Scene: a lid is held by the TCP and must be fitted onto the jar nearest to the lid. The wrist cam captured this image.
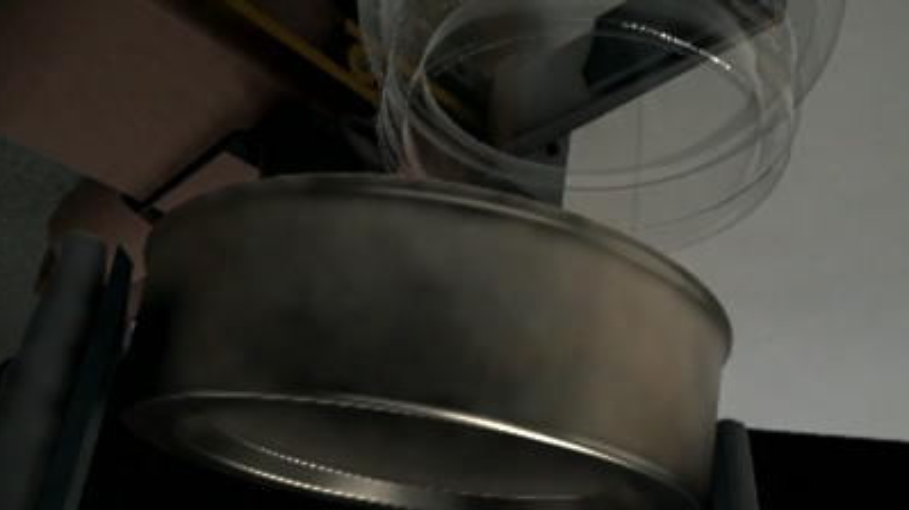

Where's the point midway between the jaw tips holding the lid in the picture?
(424, 381)
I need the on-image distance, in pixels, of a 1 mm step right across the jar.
6.6
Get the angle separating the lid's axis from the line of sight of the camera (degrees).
69°
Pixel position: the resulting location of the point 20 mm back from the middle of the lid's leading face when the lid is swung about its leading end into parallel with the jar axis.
(409, 476)
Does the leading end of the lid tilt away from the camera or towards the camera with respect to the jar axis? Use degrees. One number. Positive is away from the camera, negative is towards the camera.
-1
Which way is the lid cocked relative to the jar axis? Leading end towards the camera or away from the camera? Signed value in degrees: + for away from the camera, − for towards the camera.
-1
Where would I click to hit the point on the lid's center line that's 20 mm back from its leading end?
(408, 476)
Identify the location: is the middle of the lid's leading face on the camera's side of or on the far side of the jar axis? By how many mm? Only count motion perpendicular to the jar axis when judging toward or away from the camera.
camera's side, 9 mm
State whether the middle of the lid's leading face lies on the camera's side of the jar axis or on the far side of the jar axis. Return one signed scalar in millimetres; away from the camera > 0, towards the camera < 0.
-9
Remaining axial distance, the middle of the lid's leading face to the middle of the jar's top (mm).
32 mm
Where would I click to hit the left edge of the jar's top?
(376, 149)
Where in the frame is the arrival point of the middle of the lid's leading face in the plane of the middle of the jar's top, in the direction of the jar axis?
(467, 120)
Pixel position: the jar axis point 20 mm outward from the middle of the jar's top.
(558, 289)
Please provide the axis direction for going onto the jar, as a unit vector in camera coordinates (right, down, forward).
[0.15, -0.95, 0.27]
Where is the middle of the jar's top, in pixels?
(572, 171)
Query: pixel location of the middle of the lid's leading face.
(433, 328)
